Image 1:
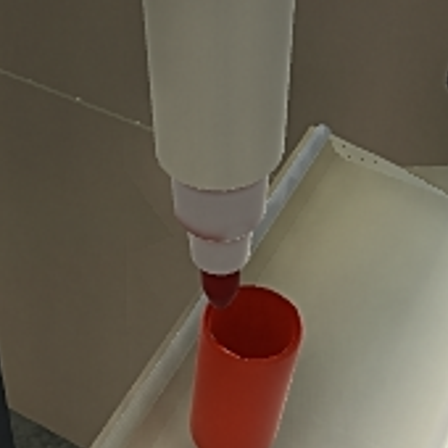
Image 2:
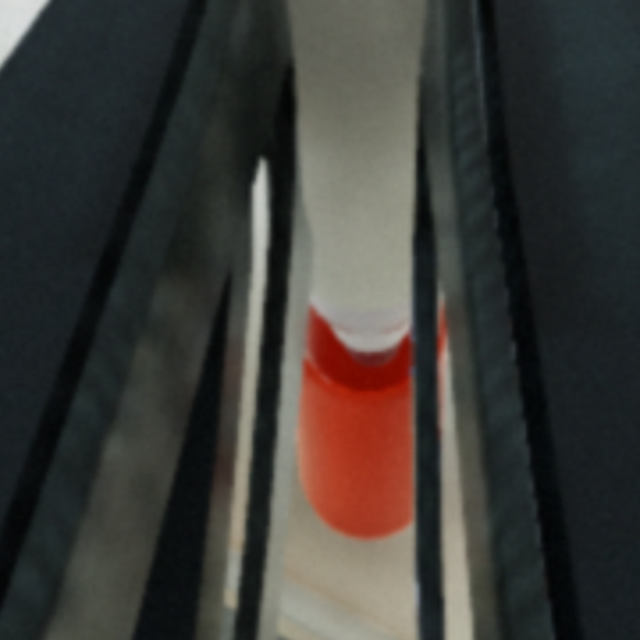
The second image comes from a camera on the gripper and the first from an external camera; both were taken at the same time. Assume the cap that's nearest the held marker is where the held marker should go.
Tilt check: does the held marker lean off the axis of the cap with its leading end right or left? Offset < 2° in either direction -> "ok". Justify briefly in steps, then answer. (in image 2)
Leading end at (373, 354)
30 mm back along its center line: (363, 141)
If it were straight, that would be at (366, 103)
The difference has a component of 4.0 px left
At about 17.83 px/mm, that's 4.0 / 17.83 = 0.2 mm
Its rear end leans asin(0.2 / 30) = 0° that way
So: ok
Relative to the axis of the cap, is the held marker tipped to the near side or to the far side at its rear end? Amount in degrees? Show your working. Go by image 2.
If it were straight, the held marker would be seen about 25° from end-on
It's seen about 21° from end-on
Its rear end leans 25 - 21 = 4° to the near side, so its leading end points to the far side
So: 4° to the near side
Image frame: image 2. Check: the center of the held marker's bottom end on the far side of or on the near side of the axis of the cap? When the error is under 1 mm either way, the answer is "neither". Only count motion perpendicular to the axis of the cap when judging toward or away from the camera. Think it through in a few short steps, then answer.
Image 2: leading end at (373, 354), cap at (368, 323)
Image 1: leading end at (220, 304), cap at (252, 322)
Let g be the gap along the axis, d the offset away from image 2's camera, and s the offset to the right in image 2
s ≈ 0.2 mm
In image 2 it looks -1.9 mm out along the axis: 0.44 g + 0.9 d = -1.9
In image 1 it looks 1.3 mm out along the axis: 0.64 g + 0.13 d - 0.76 s = 1.3
Solving: g = 3.0 mm, d = -3.6 mm
So: Near side
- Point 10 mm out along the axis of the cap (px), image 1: (262, 256)
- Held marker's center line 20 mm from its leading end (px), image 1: (219, 151)
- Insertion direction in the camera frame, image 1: [-0.02, 0.66, 0.75]
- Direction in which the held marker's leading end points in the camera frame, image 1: [0.06, 0.66, 0.75]
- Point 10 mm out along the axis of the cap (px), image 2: (366, 249)
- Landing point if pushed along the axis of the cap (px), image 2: (373, 376)
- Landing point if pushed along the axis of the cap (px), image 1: (218, 323)
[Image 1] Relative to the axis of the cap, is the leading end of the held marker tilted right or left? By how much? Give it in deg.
4° right
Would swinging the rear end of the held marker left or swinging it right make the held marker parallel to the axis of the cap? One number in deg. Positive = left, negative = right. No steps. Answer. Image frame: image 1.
-4
